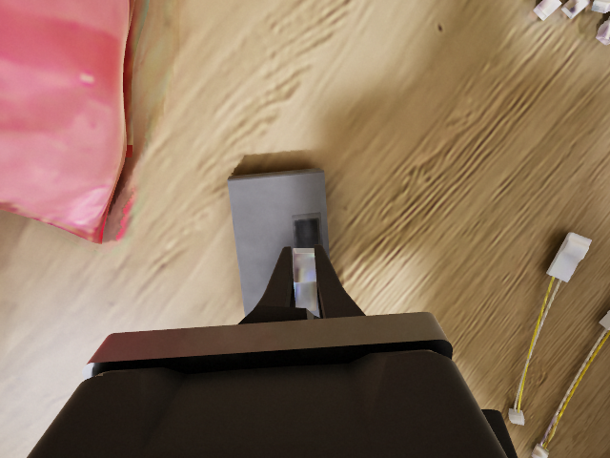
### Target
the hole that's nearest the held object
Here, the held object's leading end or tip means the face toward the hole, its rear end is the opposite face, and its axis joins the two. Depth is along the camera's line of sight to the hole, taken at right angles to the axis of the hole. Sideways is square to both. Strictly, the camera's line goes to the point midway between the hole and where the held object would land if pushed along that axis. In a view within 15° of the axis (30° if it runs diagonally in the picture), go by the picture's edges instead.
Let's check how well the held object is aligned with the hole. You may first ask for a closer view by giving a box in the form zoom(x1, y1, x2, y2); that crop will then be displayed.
zoom(180, 180, 360, 360)
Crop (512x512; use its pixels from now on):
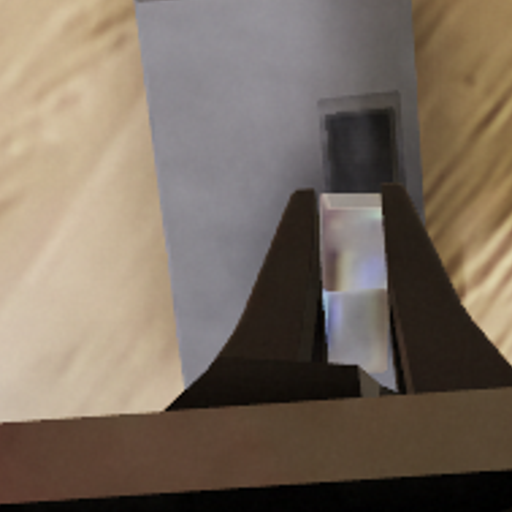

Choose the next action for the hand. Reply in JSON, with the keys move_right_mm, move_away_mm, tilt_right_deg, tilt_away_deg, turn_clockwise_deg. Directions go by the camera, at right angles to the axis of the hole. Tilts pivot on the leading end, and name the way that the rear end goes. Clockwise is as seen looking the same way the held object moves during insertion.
{"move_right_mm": 7.5, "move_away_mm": -5.5, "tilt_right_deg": 2, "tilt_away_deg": -1, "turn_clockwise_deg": -6}

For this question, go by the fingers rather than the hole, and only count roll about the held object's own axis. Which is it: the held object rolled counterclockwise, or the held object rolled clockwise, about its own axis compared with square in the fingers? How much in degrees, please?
clockwise, 6 deg
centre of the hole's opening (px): (365, 190)
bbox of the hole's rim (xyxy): [325, 106, 404, 272]
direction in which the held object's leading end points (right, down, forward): [-0.12, -0.27, 0.96]
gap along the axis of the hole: 16.3 mm
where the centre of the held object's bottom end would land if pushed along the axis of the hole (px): (337, 238)
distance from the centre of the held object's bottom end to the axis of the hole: 9.3 mm
